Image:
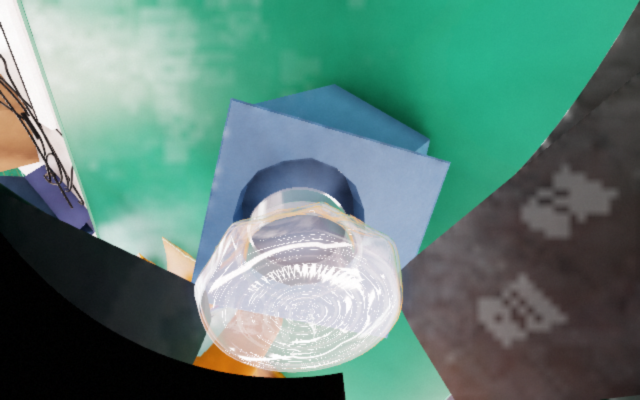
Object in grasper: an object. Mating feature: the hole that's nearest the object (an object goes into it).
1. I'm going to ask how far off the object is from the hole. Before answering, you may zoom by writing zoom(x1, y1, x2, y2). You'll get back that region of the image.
zoom(180, 60, 470, 350)
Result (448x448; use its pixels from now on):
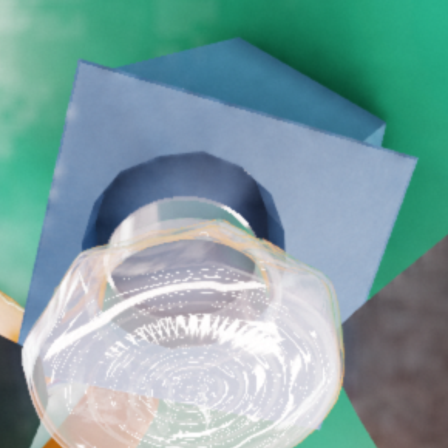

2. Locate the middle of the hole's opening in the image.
(185, 255)

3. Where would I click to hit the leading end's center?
(183, 264)

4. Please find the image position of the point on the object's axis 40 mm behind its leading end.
(192, 385)

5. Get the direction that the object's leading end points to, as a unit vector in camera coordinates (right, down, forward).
[-0.10, -0.51, 0.85]

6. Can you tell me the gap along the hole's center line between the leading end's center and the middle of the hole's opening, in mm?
8.2 mm

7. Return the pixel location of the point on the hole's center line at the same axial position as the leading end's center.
(186, 264)

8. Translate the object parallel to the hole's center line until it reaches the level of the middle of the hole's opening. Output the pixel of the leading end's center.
(182, 255)

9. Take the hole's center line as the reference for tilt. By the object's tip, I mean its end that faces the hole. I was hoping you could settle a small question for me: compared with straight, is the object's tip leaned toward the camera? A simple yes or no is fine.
Yes

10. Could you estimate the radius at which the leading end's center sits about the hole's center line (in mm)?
0.9 mm
